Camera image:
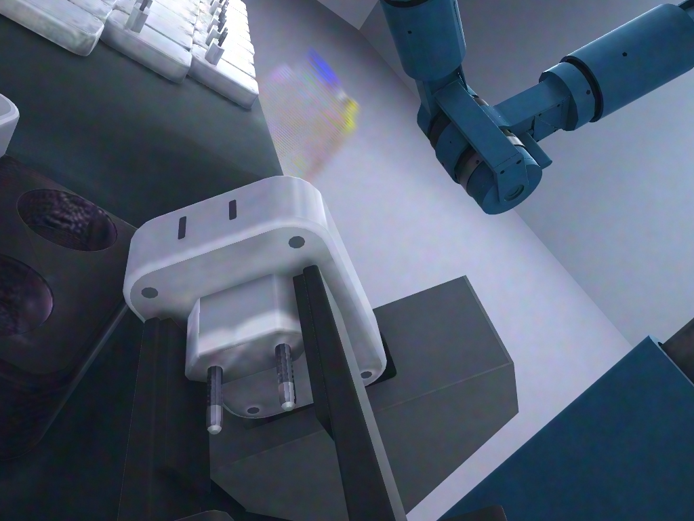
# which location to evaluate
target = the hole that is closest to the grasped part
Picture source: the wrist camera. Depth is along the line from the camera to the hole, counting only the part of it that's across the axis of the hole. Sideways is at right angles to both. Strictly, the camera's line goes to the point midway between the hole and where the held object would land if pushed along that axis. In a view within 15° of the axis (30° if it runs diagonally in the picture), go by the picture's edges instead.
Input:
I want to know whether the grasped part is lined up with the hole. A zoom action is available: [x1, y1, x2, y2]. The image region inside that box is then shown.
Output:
[110, 150, 450, 490]
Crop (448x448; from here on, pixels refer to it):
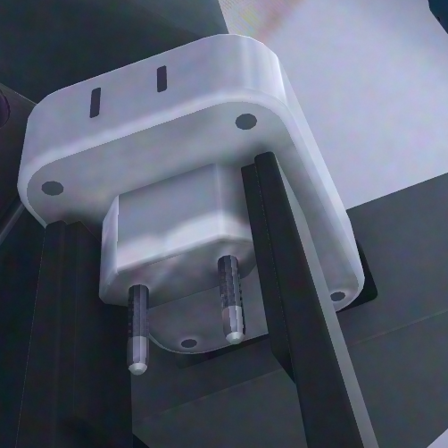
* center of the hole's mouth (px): [270, 301]
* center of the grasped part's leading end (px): [268, 302]
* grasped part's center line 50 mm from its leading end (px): [198, 196]
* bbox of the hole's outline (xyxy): [169, 236, 379, 371]
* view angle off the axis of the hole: 36°
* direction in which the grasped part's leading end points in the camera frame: [0.29, 0.65, 0.70]
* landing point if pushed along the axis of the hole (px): [271, 307]
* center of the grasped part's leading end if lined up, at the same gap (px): [267, 297]
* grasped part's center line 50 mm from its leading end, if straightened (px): [202, 195]
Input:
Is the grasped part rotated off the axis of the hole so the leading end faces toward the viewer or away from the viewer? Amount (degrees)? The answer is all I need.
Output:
toward, 1°
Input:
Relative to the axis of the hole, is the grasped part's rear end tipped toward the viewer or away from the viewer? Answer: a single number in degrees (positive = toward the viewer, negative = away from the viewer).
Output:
-1
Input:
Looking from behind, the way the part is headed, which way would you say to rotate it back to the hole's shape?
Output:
Counterclockwise.
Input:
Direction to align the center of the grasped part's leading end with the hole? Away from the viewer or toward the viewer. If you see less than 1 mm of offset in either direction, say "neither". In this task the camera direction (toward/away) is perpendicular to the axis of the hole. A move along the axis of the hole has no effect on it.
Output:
away
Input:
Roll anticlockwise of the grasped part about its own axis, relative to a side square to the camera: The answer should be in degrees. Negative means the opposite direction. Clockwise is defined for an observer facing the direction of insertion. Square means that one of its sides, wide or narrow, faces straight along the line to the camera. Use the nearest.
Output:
-21
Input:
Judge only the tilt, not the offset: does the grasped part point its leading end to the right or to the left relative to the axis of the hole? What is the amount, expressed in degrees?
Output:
right, 1°
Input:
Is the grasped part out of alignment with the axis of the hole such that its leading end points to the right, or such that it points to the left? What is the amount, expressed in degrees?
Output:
right, 1°
